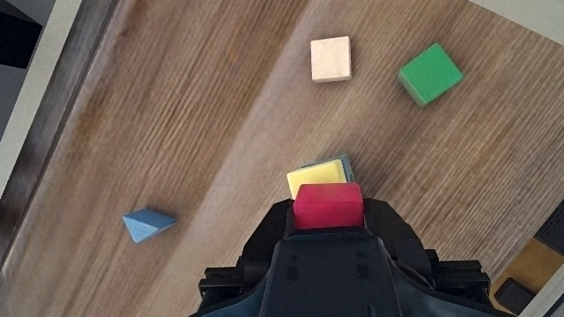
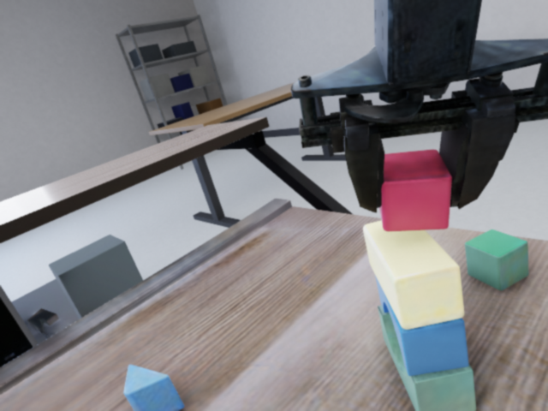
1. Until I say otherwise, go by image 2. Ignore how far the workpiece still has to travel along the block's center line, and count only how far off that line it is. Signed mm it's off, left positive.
-5 mm
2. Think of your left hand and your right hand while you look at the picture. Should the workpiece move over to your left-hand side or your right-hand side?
It should move over to the left-hand side.
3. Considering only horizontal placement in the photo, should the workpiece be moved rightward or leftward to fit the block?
It should be moved leftward.
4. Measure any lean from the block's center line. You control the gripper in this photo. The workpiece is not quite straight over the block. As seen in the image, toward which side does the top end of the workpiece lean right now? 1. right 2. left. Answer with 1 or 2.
1
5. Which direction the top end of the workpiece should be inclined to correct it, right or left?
It should be inclined to the left.
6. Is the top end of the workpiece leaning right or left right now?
Right
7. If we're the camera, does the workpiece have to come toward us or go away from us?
toward us
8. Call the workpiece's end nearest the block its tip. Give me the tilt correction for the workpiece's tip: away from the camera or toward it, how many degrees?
Toward the camera, 10°
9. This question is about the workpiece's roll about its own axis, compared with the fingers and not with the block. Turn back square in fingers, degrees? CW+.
-2°
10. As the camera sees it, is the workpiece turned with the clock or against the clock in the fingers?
with
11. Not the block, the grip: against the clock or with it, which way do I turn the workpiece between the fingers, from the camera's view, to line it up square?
against
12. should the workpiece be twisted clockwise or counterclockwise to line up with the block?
counterclockwise
